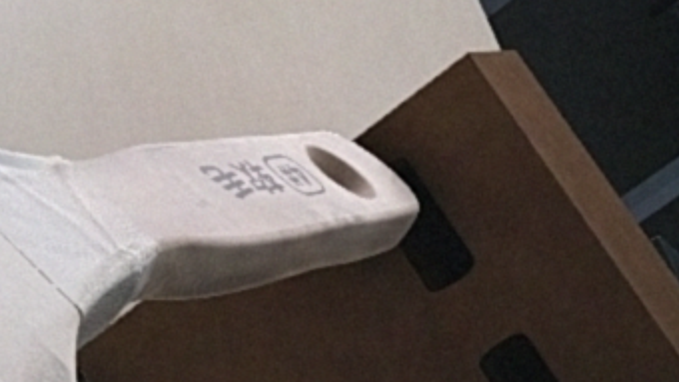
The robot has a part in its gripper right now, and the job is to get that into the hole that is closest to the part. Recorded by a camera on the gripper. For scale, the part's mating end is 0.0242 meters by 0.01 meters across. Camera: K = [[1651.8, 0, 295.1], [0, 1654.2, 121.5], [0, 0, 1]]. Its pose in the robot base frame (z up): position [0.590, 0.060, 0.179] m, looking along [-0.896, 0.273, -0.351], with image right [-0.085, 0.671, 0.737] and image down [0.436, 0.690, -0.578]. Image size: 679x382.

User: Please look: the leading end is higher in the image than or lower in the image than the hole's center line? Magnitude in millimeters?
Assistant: Higher, 9.0 mm
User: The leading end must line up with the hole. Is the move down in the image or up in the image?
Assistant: Down
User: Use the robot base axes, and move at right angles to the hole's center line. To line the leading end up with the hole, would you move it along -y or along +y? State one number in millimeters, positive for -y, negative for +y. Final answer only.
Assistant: -8.6
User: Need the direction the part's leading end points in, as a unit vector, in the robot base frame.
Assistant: [-0.87, 0.49, -0.01]
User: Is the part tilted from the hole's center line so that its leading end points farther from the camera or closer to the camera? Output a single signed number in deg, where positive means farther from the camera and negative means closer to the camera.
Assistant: 0
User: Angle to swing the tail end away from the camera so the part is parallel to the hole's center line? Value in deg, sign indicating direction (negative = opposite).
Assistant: 0
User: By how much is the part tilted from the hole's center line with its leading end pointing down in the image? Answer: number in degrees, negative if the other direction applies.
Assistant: 1
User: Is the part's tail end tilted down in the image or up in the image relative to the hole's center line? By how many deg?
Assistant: Up, 1°
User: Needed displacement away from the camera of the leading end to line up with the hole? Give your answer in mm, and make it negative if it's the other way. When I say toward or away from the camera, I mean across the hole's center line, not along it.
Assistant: -4.2
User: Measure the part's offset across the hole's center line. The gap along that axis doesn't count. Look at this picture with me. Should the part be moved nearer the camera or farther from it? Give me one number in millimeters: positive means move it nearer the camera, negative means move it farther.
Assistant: +4.2 mm
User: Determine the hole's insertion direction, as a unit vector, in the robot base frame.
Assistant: [-0.88, 0.48, 0.00]
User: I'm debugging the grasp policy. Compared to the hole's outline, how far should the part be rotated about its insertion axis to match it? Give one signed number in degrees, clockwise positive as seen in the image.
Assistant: 17°
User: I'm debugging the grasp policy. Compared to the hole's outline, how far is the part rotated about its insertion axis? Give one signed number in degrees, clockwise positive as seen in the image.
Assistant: -17°
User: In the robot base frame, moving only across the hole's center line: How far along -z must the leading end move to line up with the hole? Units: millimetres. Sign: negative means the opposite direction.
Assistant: -1.0
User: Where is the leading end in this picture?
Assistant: [373, 186]
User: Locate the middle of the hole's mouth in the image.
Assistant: [417, 224]
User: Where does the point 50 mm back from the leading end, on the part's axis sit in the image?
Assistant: [259, 208]
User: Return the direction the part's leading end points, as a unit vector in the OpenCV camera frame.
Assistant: [0.40, -0.03, 0.92]
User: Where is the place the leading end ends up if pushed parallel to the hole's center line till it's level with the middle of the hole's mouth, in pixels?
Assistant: [383, 184]
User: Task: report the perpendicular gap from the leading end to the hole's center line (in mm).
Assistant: 9.9 mm
